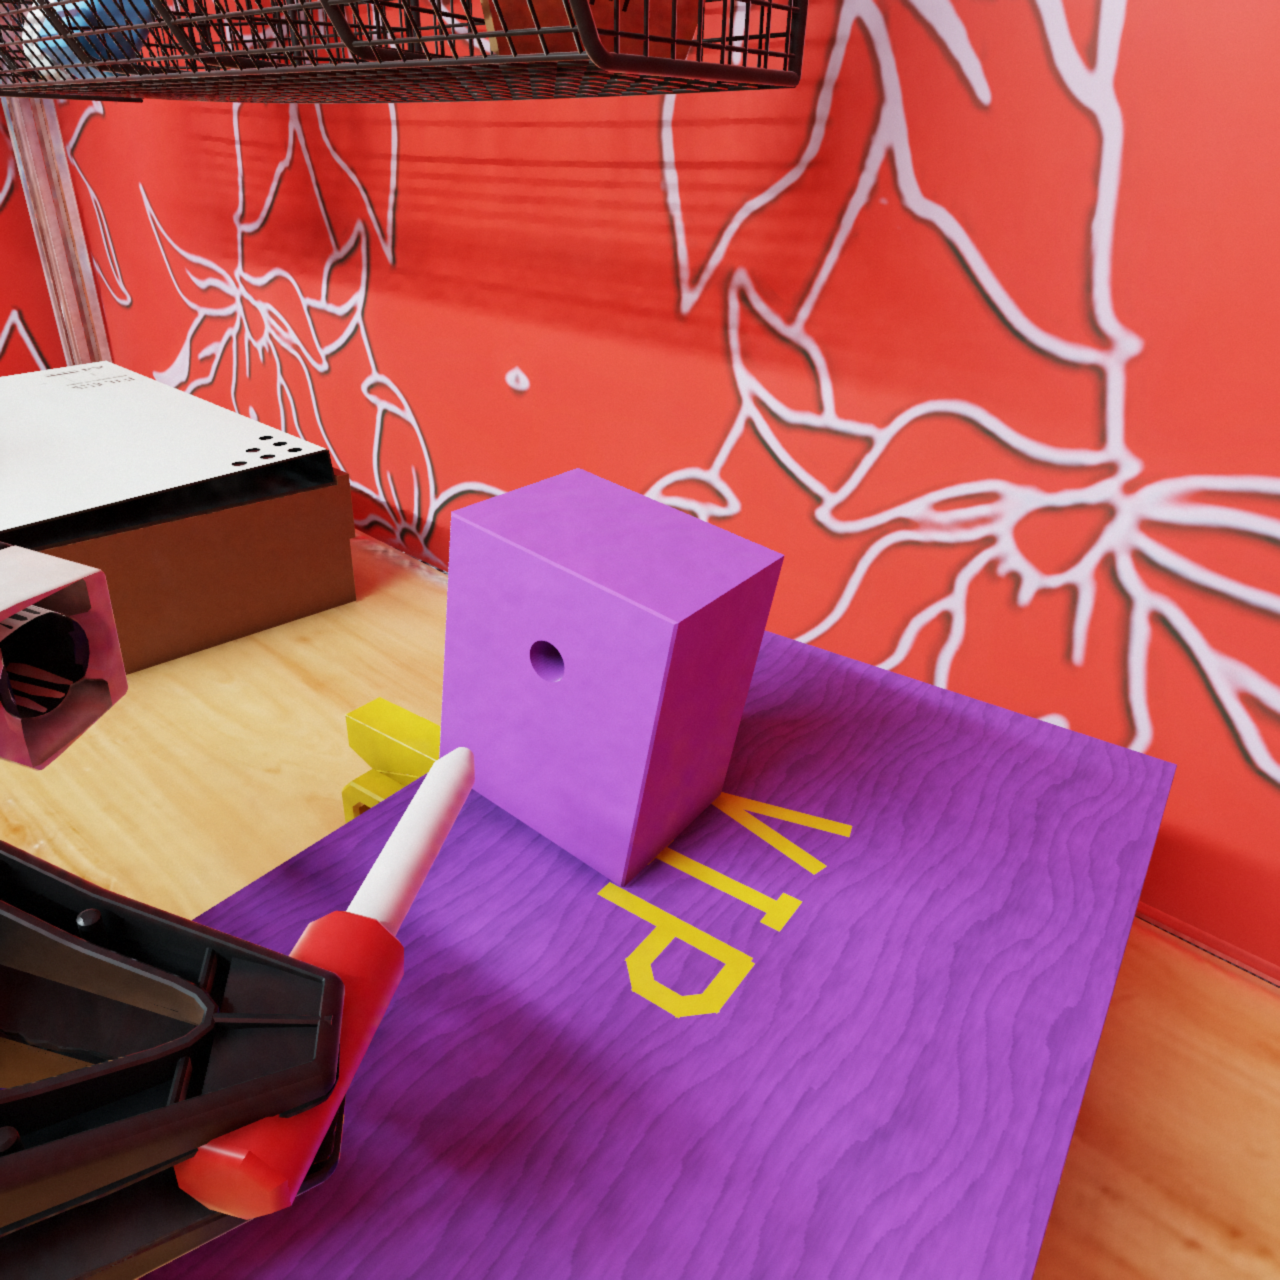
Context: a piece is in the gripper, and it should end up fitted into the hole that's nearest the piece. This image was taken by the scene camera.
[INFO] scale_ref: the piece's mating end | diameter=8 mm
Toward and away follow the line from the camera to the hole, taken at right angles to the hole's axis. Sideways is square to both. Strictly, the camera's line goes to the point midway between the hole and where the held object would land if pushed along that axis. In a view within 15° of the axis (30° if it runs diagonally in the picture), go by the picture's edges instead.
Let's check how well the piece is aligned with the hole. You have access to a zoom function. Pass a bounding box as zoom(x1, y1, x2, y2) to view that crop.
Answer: zoom(280, 540, 660, 920)
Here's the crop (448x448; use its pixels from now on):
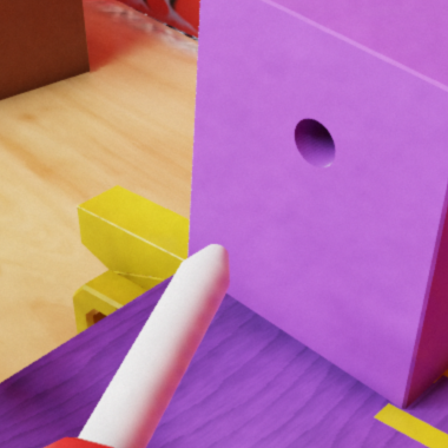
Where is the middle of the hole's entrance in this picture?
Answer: (314,143)
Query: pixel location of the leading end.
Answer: (217,252)
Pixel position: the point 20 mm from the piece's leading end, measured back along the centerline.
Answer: (168,341)
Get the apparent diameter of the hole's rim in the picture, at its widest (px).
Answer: 53
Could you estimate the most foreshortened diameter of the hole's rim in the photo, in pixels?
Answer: 36
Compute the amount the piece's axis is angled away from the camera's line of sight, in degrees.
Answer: 43.9
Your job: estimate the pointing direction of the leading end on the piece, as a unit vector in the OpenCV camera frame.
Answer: [0.18, -0.51, 0.84]
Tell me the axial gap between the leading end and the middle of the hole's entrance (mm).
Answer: 30.6
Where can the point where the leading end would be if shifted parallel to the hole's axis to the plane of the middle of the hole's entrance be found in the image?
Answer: (341,174)
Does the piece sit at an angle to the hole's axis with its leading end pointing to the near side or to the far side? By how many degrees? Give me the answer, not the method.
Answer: 15.8° to the far side
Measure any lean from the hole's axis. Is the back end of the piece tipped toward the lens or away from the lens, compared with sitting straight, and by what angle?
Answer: Toward the lens, 15.8°
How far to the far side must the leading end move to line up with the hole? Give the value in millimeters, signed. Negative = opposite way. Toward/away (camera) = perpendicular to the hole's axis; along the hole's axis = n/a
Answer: 1.8
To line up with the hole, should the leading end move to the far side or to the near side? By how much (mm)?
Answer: 1.8 mm to the far side
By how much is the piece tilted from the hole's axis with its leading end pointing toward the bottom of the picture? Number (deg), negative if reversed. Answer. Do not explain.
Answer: -19.4
